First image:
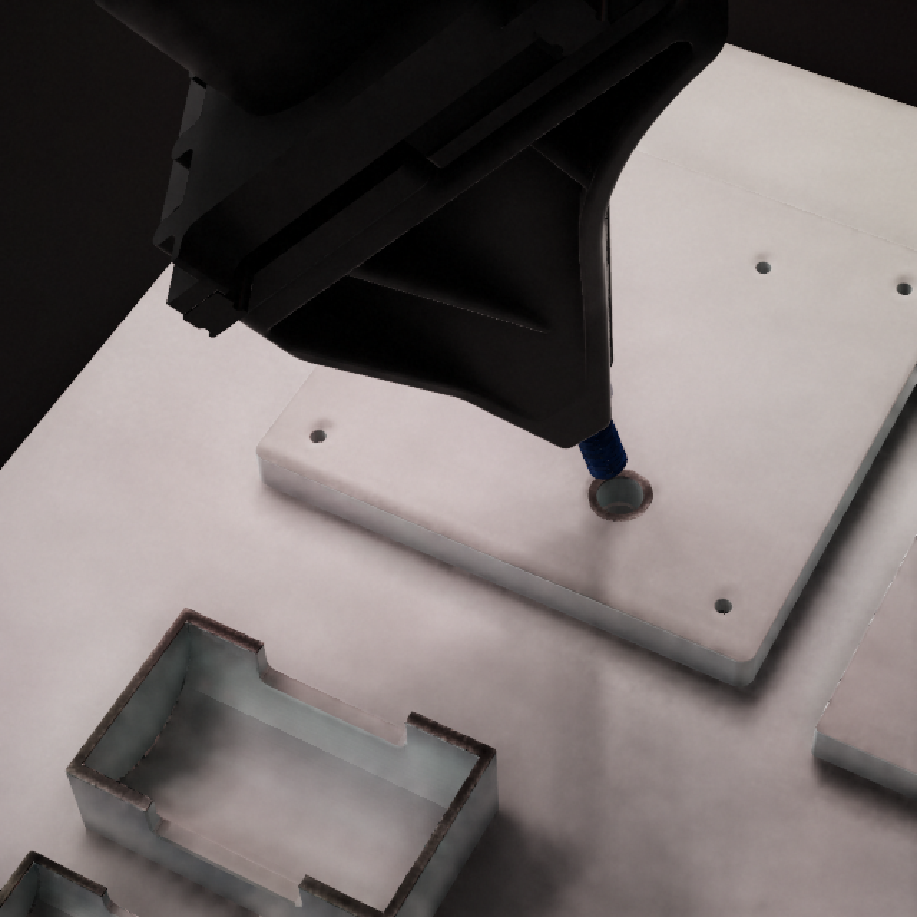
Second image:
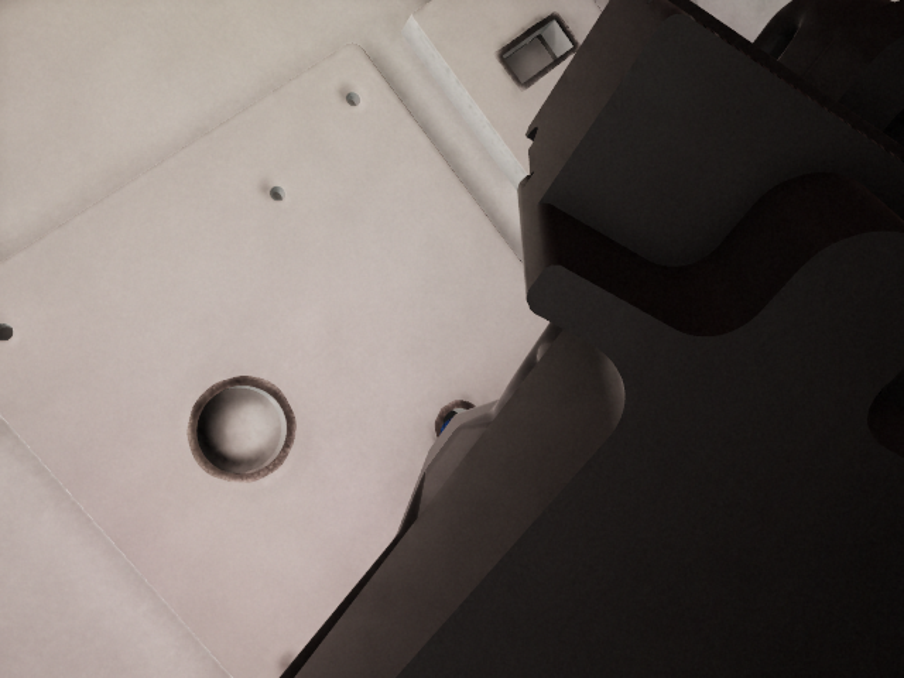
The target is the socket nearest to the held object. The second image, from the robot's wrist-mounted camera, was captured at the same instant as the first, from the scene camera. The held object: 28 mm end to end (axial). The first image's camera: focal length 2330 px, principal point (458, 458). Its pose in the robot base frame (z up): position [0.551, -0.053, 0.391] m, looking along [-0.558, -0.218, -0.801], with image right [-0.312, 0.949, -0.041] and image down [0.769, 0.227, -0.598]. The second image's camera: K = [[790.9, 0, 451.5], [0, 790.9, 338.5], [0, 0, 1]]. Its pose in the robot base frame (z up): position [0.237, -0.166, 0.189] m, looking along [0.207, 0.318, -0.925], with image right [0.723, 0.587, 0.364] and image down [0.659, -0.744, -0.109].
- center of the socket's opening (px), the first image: (620, 495)
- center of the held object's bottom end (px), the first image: (608, 464)
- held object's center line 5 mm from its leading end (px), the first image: (601, 448)
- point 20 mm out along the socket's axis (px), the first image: (621, 433)
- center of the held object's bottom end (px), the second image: (456, 433)
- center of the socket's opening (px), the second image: (460, 428)
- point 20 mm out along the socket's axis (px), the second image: (495, 427)
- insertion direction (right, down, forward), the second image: [-0.36, 0.11, 0.93]
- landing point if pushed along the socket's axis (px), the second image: (446, 433)
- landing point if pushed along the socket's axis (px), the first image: (607, 483)

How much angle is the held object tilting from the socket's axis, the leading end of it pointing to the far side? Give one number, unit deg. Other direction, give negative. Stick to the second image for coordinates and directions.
9

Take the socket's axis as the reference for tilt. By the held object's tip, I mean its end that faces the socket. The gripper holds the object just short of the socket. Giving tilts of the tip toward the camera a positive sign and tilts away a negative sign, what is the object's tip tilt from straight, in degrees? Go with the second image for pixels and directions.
-9°

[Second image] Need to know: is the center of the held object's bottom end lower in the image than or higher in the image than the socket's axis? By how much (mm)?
1.1 mm lower

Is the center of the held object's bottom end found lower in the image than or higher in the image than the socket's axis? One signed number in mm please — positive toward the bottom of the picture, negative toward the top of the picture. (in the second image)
1.1

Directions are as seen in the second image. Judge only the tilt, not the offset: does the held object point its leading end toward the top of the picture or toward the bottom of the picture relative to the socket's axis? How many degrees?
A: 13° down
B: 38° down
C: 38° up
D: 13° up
D

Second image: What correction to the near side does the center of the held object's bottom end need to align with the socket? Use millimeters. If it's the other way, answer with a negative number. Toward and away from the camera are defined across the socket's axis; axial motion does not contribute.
-3.5

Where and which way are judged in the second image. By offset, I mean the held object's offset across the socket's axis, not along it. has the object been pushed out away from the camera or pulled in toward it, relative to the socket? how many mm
pulled in toward the camera, 3.5 mm
